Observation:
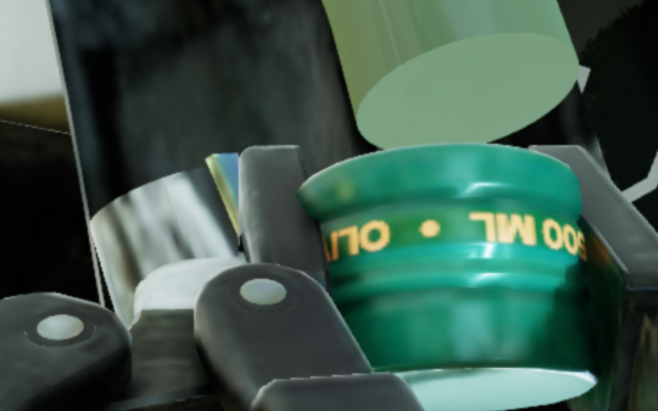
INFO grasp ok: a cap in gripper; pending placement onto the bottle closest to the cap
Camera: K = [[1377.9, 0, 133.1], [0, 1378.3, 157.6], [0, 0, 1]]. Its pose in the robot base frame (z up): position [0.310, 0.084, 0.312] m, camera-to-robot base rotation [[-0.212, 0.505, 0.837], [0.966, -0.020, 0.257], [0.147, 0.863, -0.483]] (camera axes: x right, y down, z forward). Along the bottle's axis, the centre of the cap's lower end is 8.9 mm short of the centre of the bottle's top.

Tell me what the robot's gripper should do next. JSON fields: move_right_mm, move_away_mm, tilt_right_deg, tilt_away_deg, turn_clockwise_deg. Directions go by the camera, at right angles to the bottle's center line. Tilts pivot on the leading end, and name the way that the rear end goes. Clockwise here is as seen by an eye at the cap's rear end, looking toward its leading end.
{"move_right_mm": 6.3, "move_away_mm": -1.3, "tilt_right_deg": 11, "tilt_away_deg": -7, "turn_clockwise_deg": 0}
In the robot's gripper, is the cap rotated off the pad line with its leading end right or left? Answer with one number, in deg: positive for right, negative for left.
0
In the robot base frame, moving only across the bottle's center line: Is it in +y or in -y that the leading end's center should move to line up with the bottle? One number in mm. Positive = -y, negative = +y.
-5
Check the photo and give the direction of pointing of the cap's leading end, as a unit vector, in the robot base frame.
[-0.20, 0.10, -0.97]
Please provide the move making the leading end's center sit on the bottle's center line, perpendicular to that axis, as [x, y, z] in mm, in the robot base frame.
[-4.4, 4.7, 0.0]
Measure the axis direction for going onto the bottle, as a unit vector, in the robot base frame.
[0.00, 0.00, -1.00]
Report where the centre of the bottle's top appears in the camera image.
[466, 97]
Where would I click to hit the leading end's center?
[432, 185]
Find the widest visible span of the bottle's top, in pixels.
232
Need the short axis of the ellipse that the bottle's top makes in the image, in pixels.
105
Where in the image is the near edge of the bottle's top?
[452, 41]
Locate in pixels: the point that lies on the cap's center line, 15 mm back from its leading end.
[443, 318]
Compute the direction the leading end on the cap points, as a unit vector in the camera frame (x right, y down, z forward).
[-0.01, -0.94, 0.33]
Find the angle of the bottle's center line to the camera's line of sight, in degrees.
62
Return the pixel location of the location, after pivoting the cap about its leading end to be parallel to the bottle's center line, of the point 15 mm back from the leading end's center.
[468, 309]
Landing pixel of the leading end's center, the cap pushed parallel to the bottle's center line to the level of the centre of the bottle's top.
[413, 118]
